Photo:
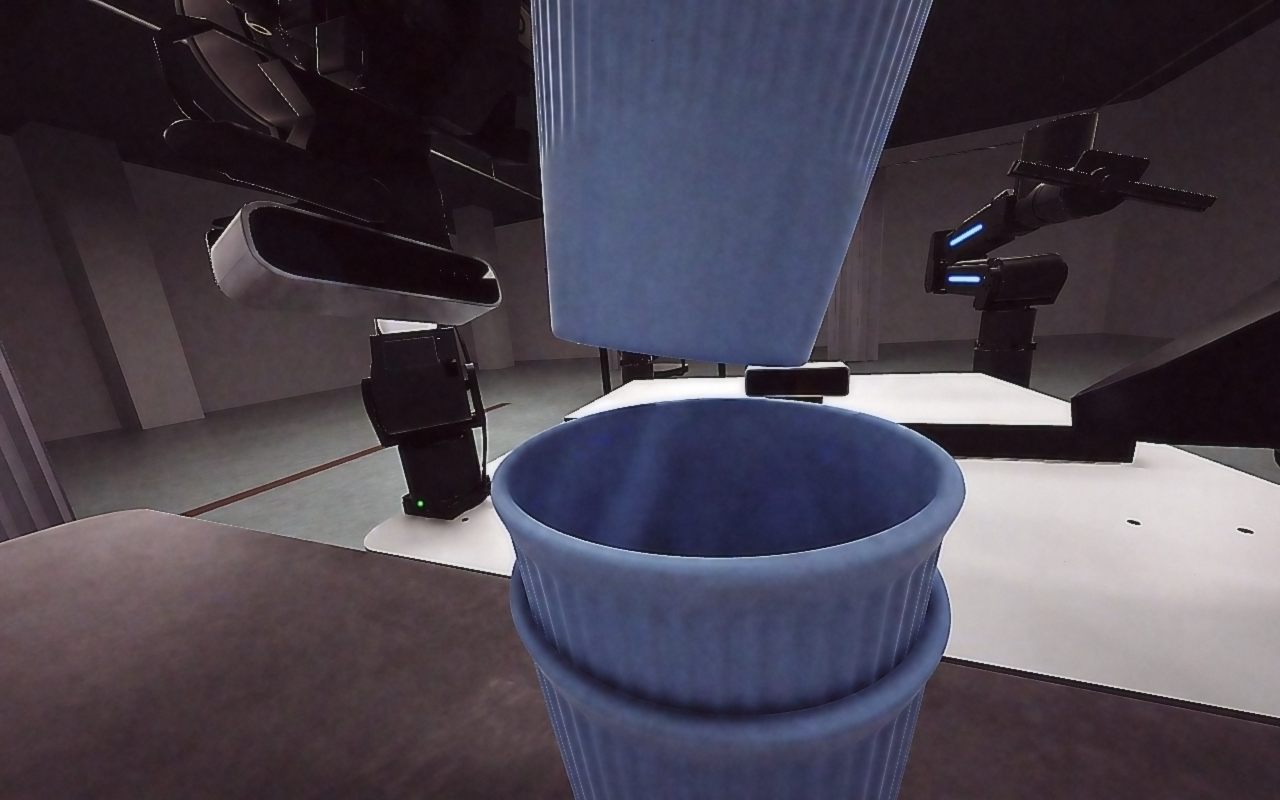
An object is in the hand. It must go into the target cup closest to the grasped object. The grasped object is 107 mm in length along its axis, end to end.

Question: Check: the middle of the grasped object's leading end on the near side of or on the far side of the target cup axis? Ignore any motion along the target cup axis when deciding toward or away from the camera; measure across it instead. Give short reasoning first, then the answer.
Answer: Lower end at (676,349), target cup at (703,440)
Gap along the axis ≈ 18.0 mm
Pushed straight in, it lands at (680,425)
Its miss has a component of 16.7 px to the far side
Scale that way ≈ 1.34 px/mm
Offset = 16.7 / 1.34 = 12.5 mm
So: far side
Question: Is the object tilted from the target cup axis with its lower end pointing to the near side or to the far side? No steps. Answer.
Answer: near side
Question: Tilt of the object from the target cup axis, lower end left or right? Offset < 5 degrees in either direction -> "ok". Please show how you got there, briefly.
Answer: Lower end at (676,349)
50 mm back along its center line: (708,103)
If it were straight, that would be at (660,101)
The difference has a component of 47.7 px right
At about 5.02 px/mm, that's 47.7 / 5.02 = 9.5 mm
Its upper end leans asin(9.5 / 50) = 11° that way, so its lower end points left
So: left
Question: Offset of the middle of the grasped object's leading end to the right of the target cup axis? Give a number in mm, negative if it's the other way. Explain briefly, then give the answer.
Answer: Lower end at (676,349), target cup at (703,440)
Gap along the axis ≈ 18.0 mm
Pushed straight in, it lands at (680,425)
Its miss has a component of 21.3 px left
Scale that way ≈ 4.55 px/mm
Offset = 21.3 / 4.55 = 4.7 mm
So: -4.7
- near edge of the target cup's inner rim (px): (720,555)
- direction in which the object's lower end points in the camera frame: [-0.11, 0.97, 0.19]
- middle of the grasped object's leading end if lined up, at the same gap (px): (698,353)
